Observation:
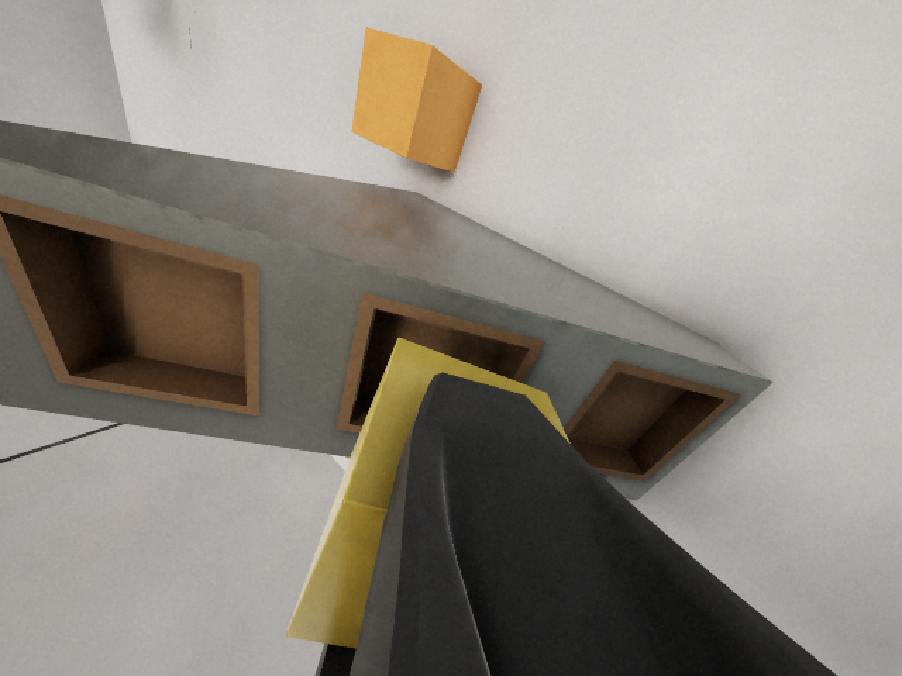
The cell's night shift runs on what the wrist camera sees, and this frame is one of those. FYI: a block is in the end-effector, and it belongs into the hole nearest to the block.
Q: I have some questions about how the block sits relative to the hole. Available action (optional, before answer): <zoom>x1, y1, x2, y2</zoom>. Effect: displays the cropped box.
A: <zoom>260, 230, 620, 590</zoom>
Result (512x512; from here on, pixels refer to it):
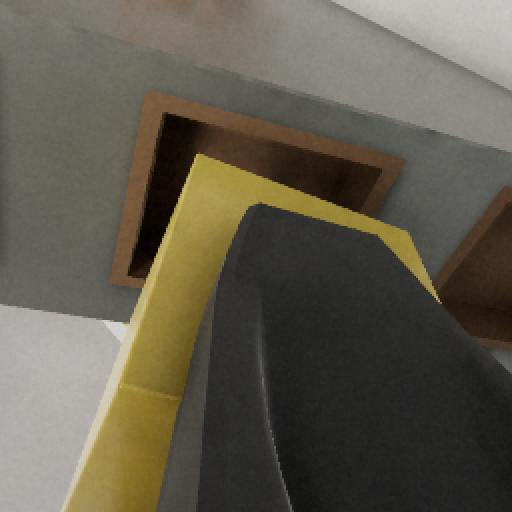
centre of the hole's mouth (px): (246,226)
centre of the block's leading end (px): (263,273)
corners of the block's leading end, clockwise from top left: (197,151), (408,231), (311,363), (133,311)
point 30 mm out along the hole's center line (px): (247,356)
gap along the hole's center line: 13 mm
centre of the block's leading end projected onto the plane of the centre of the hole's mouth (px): (260,227)
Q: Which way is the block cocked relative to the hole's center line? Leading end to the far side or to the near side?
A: far side
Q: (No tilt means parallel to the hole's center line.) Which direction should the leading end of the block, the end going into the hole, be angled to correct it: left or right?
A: left
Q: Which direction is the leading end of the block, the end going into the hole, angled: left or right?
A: right
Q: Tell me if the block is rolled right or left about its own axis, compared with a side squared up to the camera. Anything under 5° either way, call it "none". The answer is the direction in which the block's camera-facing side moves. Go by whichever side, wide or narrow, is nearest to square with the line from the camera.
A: right
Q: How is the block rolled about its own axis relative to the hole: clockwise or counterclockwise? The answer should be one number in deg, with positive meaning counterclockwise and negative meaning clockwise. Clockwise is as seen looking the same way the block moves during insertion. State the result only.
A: -5
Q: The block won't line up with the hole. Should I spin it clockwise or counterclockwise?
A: Spin it 5° counterclockwise.
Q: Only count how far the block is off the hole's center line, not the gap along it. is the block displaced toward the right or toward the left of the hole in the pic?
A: toward the right
